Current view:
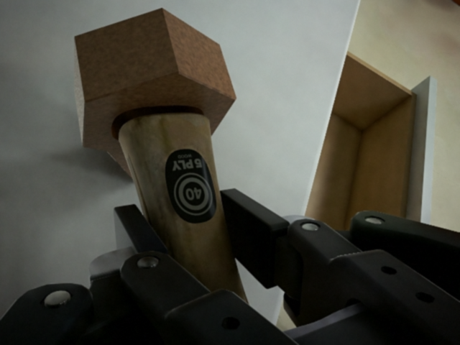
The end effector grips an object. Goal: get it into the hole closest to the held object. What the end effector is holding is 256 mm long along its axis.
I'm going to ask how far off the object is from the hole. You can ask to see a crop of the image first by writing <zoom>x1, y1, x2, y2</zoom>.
<zoom>0, 30, 270, 300</zoom>
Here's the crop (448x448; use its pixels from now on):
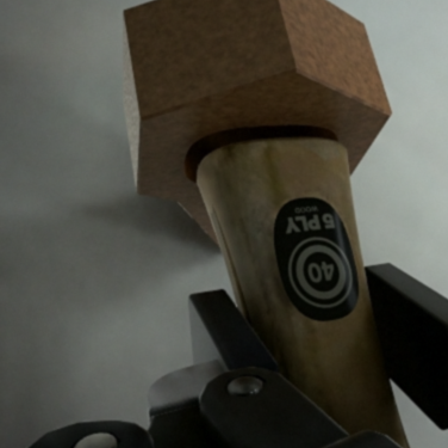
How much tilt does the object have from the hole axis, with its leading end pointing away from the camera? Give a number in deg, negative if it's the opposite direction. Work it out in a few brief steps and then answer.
If it were straight, the object would be seen about 62° from end-on
It's seen about 63° from end-on
Its rear end leans 63 - 62 = 1° away from the camera, so its leading end points toward the camera
Answer: -1
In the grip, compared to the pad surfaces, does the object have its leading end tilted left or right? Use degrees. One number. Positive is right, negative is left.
1
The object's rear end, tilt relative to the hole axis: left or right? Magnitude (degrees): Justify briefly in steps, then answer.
Leading end at (272, 160)
50 mm back along its center line: (319, 377)
If it were straight, that would be at (323, 375)
The difference has a component of 3.9 px left
At about 4.97 px/mm, that's 3.9 / 4.97 = 0.8 mm
Its rear end leans asin(0.8 / 50) = 1° that way, so its leading end points right
Answer: Left, 1 deg
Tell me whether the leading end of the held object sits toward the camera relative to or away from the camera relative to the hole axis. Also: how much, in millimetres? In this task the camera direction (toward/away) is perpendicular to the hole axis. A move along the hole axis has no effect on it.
Toward, 2.5 mm
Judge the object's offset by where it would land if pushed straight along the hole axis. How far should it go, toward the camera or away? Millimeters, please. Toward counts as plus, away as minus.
-2.5 mm
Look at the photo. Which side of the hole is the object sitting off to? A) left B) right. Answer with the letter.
B
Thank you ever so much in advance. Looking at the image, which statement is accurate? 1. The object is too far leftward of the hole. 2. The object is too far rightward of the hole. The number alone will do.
2
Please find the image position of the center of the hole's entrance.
(263, 155)
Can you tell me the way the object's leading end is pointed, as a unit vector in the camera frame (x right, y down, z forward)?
[-0.25, -0.92, 0.30]
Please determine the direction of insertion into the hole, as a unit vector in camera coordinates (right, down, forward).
[-0.26, -0.91, 0.32]
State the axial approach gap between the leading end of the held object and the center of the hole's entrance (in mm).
3.0 mm
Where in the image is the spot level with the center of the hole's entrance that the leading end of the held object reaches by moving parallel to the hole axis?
(270, 149)
